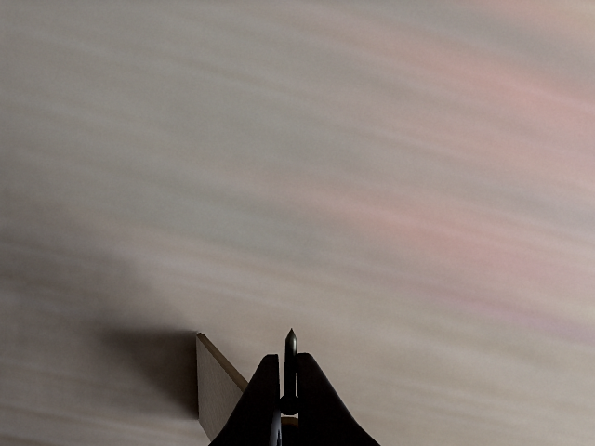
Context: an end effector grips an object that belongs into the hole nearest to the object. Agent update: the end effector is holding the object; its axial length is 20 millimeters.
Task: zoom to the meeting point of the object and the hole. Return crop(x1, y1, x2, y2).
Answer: crop(210, 276, 380, 446)
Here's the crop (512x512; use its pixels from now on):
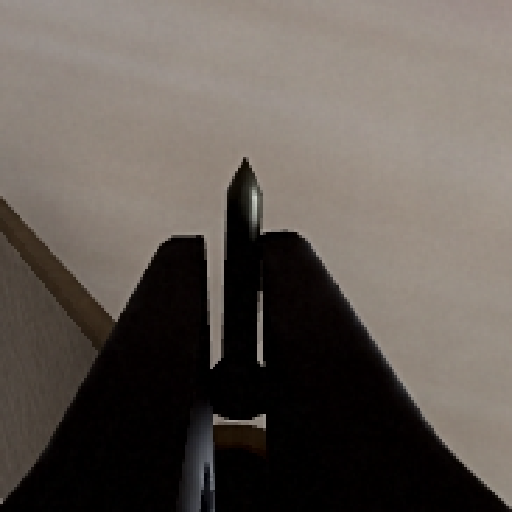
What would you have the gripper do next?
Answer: Shift the object 1.9 mm toward the camera. Then push it straight in.
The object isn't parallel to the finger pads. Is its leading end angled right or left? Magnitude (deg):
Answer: Left, 3°
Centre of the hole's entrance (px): (231, 477)
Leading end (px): (238, 395)
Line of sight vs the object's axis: 55°
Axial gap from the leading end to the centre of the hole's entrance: 5.8 mm
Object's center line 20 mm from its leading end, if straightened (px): (243, 159)
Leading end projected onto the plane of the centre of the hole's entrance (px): (236, 460)
